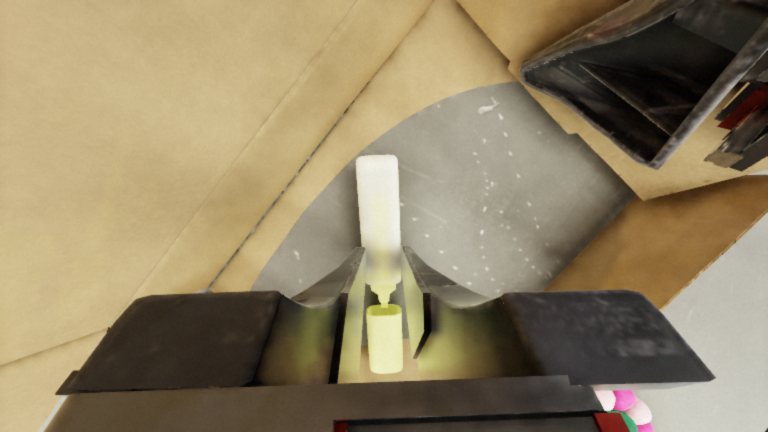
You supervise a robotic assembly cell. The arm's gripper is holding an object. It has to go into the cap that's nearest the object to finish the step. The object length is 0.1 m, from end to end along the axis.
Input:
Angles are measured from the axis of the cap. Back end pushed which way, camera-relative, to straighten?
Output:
Away from the camera.
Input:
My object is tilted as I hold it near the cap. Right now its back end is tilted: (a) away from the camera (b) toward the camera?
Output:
b
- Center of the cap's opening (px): [383, 309]
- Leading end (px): [384, 307]
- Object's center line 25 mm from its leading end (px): [382, 275]
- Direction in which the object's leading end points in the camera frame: [0.04, 0.94, 0.33]
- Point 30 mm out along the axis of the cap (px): [381, 267]
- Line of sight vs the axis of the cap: 62°
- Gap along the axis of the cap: 2.0 mm
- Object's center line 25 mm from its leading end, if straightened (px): [382, 271]
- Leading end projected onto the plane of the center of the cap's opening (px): [384, 309]
